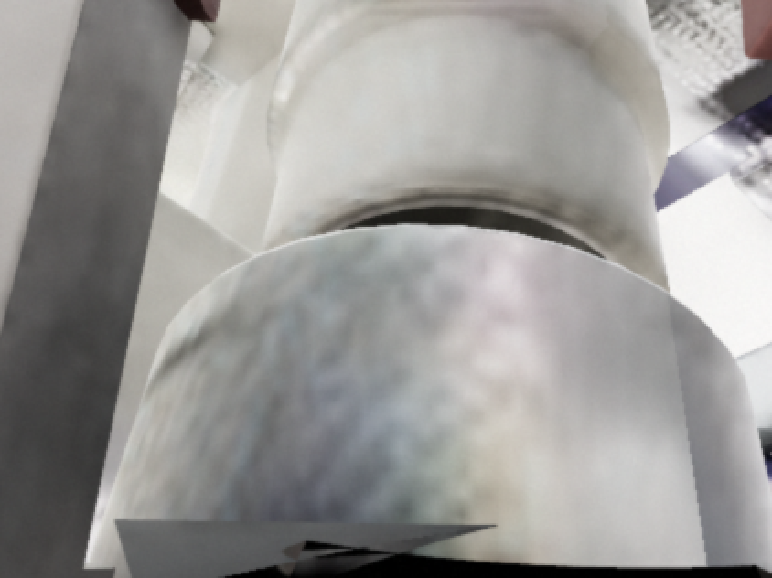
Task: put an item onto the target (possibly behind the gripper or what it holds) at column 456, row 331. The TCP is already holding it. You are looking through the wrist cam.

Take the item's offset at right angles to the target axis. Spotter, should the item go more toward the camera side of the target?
No

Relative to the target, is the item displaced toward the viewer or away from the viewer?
Toward the viewer

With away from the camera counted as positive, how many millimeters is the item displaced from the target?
-7.5 mm

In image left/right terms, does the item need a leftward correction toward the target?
No
